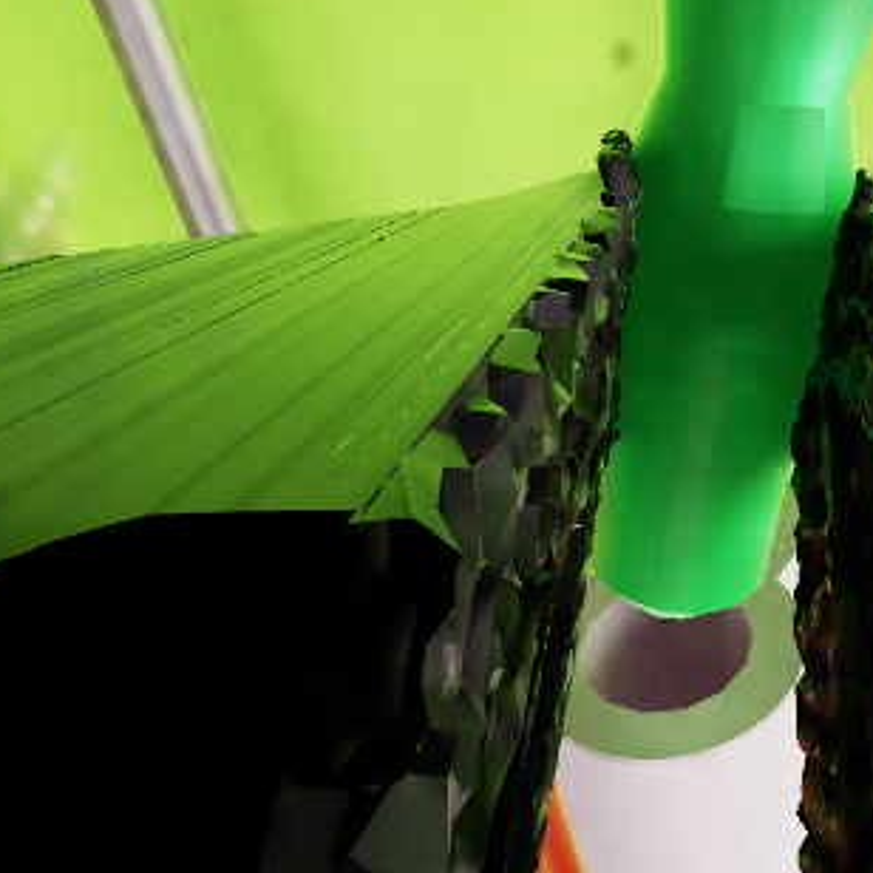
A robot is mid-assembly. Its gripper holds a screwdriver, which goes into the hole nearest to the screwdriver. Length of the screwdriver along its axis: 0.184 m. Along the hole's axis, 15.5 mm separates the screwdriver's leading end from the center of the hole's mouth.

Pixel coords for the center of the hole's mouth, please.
(665, 643)
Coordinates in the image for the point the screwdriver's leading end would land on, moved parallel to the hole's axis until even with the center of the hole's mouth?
(691, 686)
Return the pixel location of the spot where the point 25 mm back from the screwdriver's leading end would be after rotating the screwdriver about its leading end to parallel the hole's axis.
(627, 365)
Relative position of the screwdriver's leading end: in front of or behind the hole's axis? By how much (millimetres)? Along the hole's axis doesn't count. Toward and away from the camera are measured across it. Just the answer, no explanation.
7 mm in front
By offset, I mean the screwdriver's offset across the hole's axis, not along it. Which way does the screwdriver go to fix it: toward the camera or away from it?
Away from the camera, 7 mm.
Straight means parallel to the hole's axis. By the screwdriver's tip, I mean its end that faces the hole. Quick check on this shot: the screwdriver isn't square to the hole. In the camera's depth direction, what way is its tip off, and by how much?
Away from the camera, 4°
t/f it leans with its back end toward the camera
true
